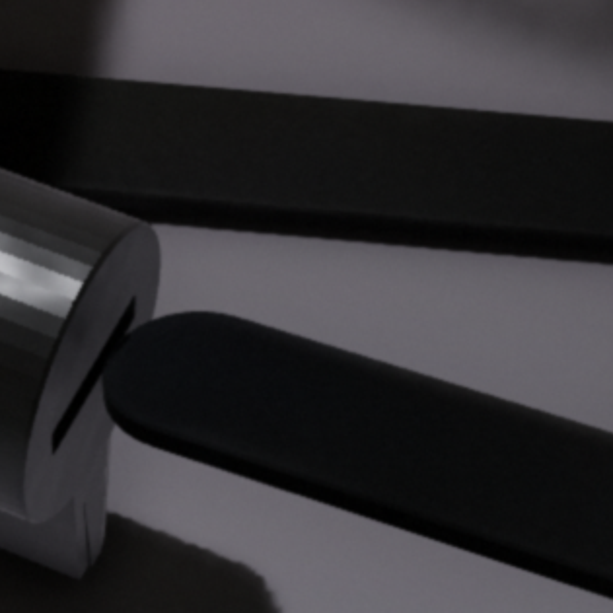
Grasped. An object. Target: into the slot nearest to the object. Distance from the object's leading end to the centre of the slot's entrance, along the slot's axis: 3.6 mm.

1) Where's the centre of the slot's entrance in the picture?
[94, 374]

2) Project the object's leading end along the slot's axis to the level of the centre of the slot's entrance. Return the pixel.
[86, 344]

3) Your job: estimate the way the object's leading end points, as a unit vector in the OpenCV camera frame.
[-0.86, -0.28, 0.42]

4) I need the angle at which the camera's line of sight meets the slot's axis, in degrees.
75°

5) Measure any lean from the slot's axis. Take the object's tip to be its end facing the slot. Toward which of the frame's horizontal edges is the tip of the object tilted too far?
Toward the bottom edge

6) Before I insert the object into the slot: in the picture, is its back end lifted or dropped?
Lifted

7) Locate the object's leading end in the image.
[114, 354]

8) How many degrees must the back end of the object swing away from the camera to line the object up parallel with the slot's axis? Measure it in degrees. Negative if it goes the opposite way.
9

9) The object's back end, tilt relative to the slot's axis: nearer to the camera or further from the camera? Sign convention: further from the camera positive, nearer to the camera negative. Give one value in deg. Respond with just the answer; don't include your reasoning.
-9

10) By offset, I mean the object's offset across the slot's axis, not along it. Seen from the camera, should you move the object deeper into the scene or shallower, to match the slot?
Deeper

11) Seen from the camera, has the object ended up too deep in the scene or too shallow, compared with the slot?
Too shallow

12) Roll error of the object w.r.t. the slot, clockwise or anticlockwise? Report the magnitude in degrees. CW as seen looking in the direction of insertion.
Clockwise, 10°

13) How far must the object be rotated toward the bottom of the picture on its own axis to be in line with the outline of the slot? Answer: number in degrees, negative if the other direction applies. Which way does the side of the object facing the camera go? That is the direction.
10

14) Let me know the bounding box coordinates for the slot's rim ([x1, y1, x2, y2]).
[51, 293, 135, 457]

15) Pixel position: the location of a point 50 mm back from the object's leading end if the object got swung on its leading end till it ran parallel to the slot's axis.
[510, 506]

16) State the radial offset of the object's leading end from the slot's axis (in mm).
9 mm

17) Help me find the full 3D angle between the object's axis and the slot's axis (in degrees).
9°
